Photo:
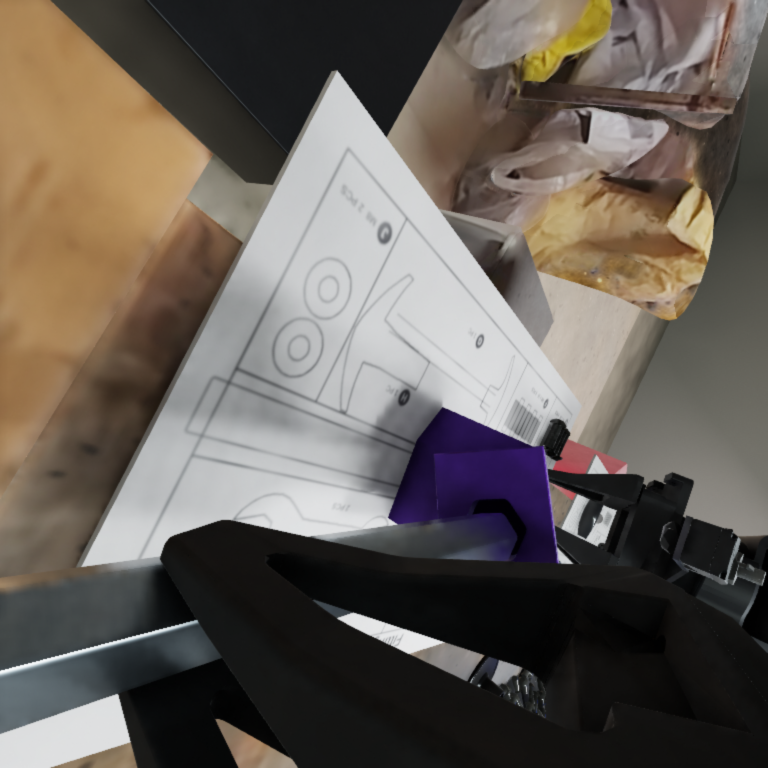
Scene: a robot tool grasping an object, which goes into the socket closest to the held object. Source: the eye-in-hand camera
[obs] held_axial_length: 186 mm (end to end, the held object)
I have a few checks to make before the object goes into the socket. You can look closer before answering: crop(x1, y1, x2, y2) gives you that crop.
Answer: crop(390, 420, 590, 620)
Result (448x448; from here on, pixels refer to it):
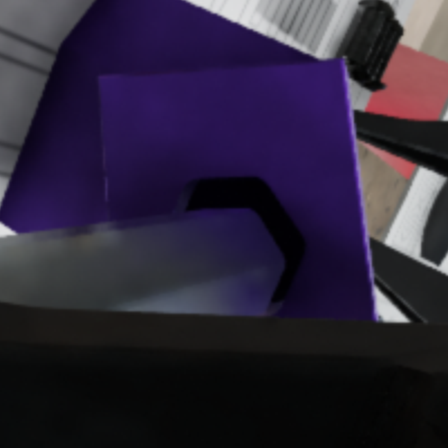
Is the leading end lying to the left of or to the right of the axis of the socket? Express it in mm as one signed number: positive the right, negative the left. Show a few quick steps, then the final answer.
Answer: Leading end at (233, 259), socket at (231, 245)
Gap along the axis ≈ 3.0 mm
Pushed straight in, it lands at (235, 257)
Its miss has a component of 3.9 px to the right
Scale that way ≈ 6.12 px/mm
Offset = 3.9 / 6.12 = 0.6 mm
Final answer: +0.6
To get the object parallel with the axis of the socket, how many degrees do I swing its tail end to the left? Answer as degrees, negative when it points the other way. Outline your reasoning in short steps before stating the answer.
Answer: Leading end at (233, 259)
50 mm back along its center line: (64, 298)
If it were straight, that would be at (182, 306)
The difference has a component of 121.8 px to the left
At about 8.04 px/mm, that's 121.8 / 8.04 = 15.1 mm
Its tail end leans asin(15.1 / 50) = 18° that way, so its leading end points to the right
Final answer: -18
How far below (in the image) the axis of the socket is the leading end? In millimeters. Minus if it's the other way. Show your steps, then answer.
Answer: Leading end at (233, 259), socket at (231, 245)
Gap along the axis ≈ 3.0 mm
Pushed straight in, it lands at (235, 257)
Its miss has a component of 12.1 px toward the bottom of the picture
Scale that way ≈ 6.27 px/mm
Offset = 12.1 / 6.27 = 1.9 mm
Final answer: +1.9
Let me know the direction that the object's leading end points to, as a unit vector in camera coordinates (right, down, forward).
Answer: [0.61, 0.16, 0.78]
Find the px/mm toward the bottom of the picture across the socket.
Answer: 6.3
